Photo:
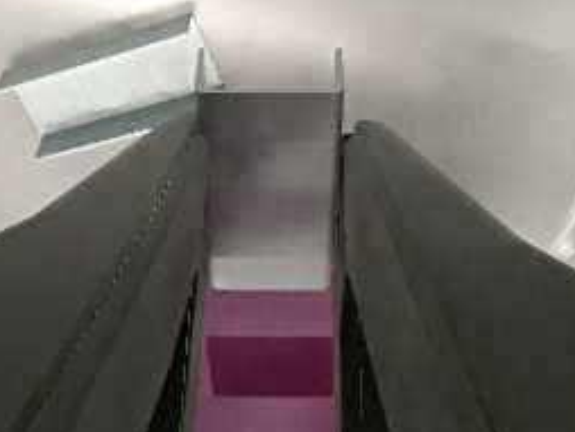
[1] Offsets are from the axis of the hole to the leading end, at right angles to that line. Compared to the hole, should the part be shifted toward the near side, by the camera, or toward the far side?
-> Toward the near side, 2 mm.

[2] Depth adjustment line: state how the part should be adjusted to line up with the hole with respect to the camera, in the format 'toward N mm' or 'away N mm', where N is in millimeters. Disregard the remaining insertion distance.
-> toward 2 mm

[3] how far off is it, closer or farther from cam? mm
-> farther, 2 mm

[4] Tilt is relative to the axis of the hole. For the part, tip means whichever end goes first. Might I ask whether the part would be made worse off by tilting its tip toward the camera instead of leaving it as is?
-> No
